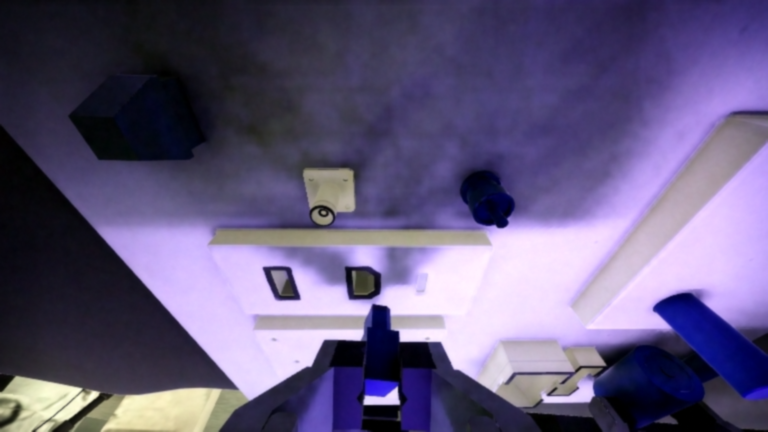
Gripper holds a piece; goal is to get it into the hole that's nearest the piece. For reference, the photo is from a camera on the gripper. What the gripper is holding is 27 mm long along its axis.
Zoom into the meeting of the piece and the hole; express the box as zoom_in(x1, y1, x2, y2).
zoom_in(260, 220, 450, 410)
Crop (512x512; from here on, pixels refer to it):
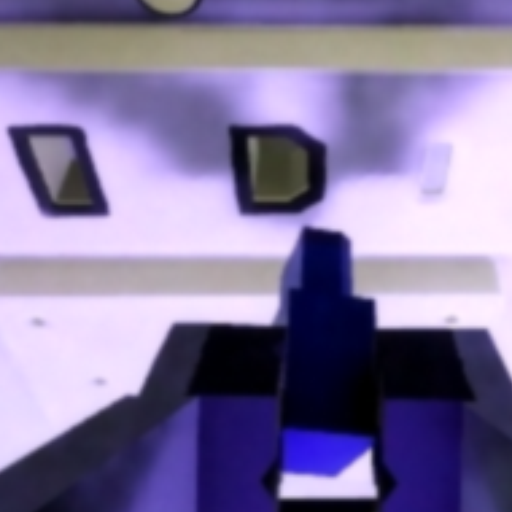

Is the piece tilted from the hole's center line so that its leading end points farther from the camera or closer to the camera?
closer

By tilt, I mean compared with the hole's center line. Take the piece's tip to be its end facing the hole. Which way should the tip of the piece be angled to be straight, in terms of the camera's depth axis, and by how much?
Away from the camera, 6°

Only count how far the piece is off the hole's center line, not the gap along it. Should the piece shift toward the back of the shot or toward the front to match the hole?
Toward the front

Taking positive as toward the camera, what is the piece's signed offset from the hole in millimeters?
-4.4 mm
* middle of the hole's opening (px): (279, 172)
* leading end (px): (316, 254)
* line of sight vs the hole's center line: 52°
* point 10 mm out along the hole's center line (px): (275, 224)
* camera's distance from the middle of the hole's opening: 11.6 cm
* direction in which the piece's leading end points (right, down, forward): [0.01, -0.67, 0.74]
